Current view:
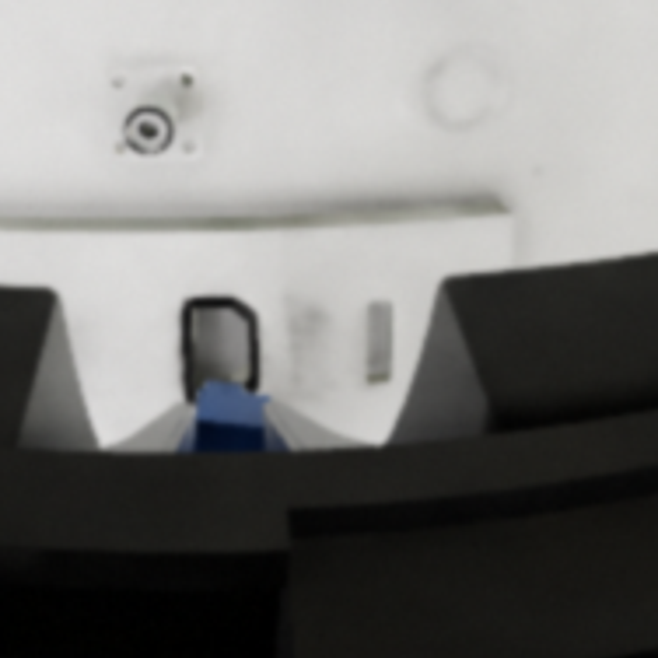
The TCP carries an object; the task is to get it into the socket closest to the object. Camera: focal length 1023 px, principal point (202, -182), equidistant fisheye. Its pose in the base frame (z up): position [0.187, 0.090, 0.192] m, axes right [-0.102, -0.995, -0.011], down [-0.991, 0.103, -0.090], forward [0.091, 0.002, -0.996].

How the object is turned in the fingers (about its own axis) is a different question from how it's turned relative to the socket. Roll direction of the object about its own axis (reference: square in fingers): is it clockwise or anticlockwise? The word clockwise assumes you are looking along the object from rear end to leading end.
clockwise

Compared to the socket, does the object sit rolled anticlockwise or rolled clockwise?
clockwise

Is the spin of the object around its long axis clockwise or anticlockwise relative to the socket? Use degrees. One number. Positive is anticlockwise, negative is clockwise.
-8.6

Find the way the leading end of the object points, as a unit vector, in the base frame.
[-0.13, 0.02, -0.99]

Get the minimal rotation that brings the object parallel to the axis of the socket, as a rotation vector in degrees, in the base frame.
[-1, -7, 0]

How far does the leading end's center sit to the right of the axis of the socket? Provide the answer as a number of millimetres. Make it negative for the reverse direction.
0

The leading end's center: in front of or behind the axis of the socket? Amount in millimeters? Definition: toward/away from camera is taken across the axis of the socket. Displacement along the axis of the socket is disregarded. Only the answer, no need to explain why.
behind, 7 mm

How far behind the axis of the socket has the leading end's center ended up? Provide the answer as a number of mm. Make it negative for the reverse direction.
7

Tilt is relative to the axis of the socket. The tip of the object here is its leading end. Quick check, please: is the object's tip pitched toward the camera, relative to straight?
No

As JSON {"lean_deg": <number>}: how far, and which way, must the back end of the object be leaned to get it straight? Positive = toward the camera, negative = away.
{"lean_deg": -7.5}

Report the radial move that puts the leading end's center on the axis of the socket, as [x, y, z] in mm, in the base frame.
[6.9, -0.2, 0.0]
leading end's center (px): (225, 426)
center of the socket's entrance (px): (221, 352)
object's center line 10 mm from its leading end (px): (226, 448)
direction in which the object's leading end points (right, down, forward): [0.01, 0.22, 0.98]
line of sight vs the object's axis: 21.5°
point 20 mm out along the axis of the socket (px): (222, 401)
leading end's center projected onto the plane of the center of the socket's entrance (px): (224, 385)
